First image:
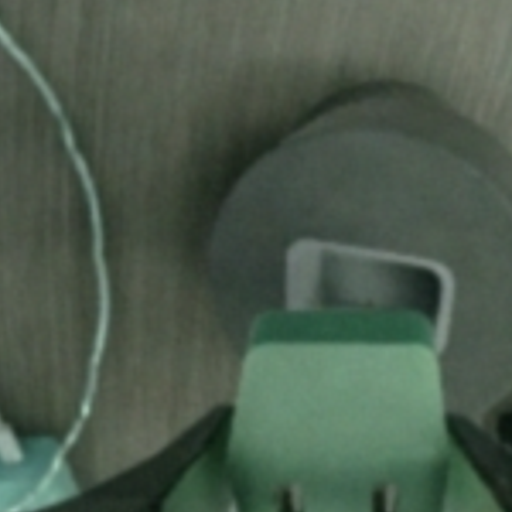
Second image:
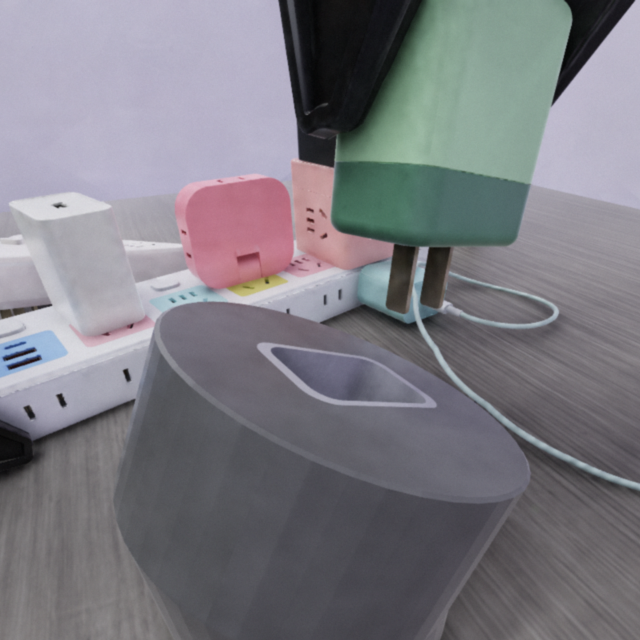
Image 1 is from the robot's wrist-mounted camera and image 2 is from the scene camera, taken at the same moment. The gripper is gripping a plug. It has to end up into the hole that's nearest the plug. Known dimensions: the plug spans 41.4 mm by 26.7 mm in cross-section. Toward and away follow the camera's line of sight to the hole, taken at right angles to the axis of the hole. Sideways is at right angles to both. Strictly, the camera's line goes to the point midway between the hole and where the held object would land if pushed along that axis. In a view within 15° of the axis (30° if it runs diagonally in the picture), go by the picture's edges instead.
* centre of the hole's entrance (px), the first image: [366, 300]
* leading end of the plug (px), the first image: [344, 309]
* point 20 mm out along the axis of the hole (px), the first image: [347, 334]
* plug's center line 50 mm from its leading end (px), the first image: [339, 460]
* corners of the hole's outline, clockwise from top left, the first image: [297, 244], [444, 270], [432, 355], [295, 327]
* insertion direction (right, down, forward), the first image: [0.26, -0.51, 0.82]
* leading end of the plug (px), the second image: [414, 308]
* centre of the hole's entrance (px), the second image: [352, 375]
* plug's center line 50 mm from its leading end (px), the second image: [456, 56]
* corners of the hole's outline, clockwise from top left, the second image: [262, 344], [371, 360], [434, 404], [322, 399]
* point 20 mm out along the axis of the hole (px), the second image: [382, 307]
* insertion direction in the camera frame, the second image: [-0.37, 0.87, 0.32]
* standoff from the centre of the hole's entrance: 23.4 mm
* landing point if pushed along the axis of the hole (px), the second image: [375, 393]
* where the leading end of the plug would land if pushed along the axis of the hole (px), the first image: [367, 271]
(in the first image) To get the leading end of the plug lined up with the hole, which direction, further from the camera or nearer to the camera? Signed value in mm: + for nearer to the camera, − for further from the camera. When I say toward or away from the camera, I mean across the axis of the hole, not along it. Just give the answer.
-8.5
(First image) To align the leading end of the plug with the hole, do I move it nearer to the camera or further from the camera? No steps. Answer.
further
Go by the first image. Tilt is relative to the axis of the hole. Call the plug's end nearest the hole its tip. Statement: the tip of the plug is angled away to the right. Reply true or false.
false
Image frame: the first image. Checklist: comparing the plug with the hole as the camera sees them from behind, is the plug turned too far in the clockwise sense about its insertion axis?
No
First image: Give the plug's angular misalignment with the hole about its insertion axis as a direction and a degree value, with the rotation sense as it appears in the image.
anticlockwise 3 deg
